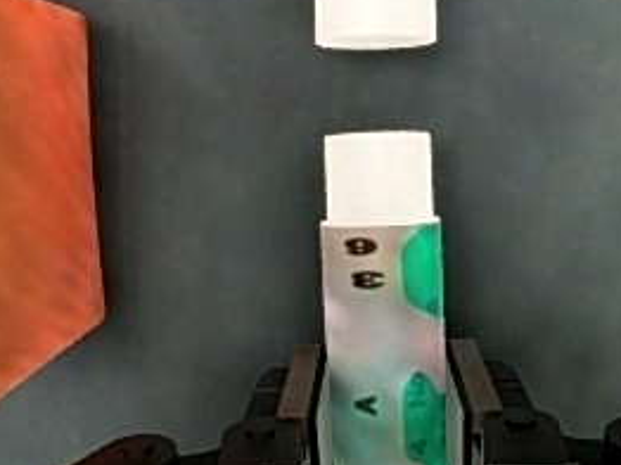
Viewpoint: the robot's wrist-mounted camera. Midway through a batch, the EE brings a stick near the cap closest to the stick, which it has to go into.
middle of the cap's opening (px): [376, 42]
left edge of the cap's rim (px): [323, 43]
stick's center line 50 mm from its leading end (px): [387, 389]
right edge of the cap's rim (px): [428, 41]
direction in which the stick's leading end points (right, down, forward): [-0.04, -1.00, -0.04]
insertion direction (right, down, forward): [-0.02, -0.99, -0.10]
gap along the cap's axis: 18.3 mm
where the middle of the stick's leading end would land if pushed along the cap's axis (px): [375, 40]
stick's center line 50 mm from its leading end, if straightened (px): [384, 384]

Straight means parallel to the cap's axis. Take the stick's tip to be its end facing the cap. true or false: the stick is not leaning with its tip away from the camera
false

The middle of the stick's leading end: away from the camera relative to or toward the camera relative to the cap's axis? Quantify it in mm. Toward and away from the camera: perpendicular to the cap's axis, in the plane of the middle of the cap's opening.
Can't tell exactly from this view: probably between 8.0 mm toward and 8.0 mm away. I'd look again from closer, or from another side.
